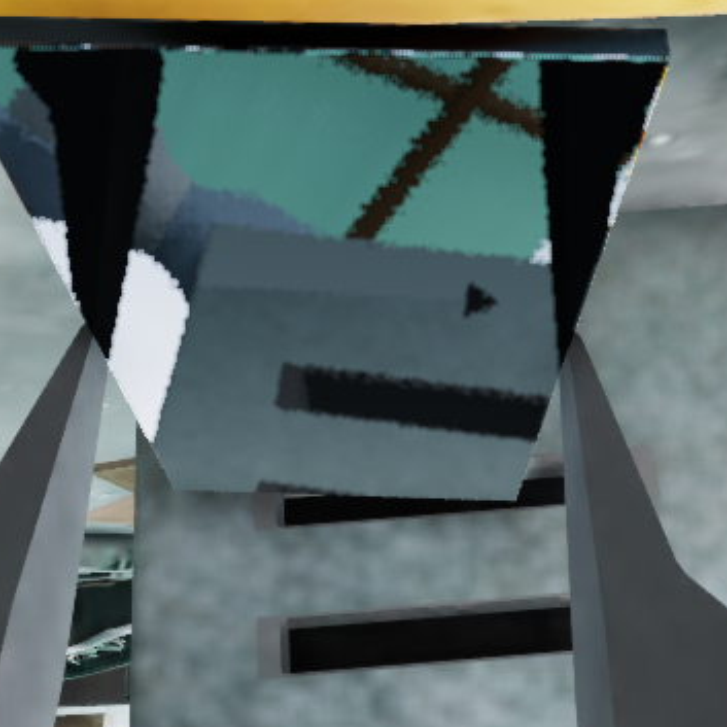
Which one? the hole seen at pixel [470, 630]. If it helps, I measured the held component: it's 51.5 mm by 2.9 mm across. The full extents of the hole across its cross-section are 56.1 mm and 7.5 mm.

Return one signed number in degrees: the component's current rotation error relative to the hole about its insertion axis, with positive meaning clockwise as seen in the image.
6
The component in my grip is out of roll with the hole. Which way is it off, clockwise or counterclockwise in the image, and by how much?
Clockwise, by 6°.
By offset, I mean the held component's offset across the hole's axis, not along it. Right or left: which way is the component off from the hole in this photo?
It's off to the left.
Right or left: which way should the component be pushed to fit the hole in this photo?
It should be pushed to the right.
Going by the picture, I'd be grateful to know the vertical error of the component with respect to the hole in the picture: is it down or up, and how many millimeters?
Up, 19.5 mm
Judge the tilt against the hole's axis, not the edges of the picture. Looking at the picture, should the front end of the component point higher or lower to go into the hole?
higher
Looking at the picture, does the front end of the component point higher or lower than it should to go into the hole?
lower
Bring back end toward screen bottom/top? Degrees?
Toward screen bottom, 5°
